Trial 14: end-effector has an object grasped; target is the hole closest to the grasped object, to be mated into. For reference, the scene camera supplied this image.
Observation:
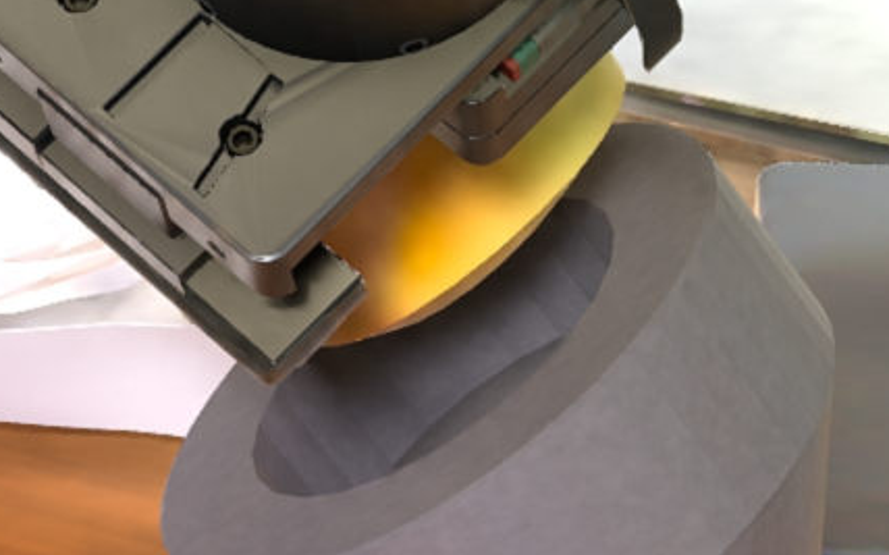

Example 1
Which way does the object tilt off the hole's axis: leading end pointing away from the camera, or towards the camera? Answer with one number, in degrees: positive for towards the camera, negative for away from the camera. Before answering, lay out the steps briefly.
Leading end at (479, 221)
10 mm back along its center line: (436, 174)
If it were straight, that would be at (442, 172)
The difference has a component of 2.1 px away from the camera
At about 2.47 px/mm, that's 2.1 / 2.47 = 0.9 mm
Its tail end leans asin(0.9 / 10) = 5° that way, so its leading end points towards the camera
So: +5
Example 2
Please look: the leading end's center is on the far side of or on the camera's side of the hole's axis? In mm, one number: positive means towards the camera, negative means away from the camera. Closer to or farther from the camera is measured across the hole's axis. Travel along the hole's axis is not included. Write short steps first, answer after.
Leading end at (479, 221), hole at (431, 344)
Gap along the axis ≈ 10.5 mm
Pushed straight in, it lands at (518, 272)
Its miss has a component of 4.3 px away from the camera
Scale that way ≈ 2.59 px/mm
Offset = 4.3 / 2.59 = 1.7 mm
So: -1.7
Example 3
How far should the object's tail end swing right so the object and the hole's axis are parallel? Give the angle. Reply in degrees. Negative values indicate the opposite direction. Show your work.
Leading end at (479, 221)
10 mm back along its center line: (436, 174)
If it were straight, that would be at (442, 172)
The difference has a component of 6.3 px left
At about 6.66 px/mm, that's 6.3 / 6.66 = 0.9 mm
Its tail end leans asin(0.9 / 10) = 5° that way, so its leading end points right
So: +5
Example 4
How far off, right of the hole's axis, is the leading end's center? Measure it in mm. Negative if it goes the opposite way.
+17.2
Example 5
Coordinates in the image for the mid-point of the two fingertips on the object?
(428, 173)
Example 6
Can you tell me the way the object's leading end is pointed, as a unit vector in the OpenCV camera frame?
[0.66, 0.68, 0.32]
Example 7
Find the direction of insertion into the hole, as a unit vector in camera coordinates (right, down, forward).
[0.57, 0.72, 0.40]
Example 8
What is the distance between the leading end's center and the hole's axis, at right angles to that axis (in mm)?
17.3
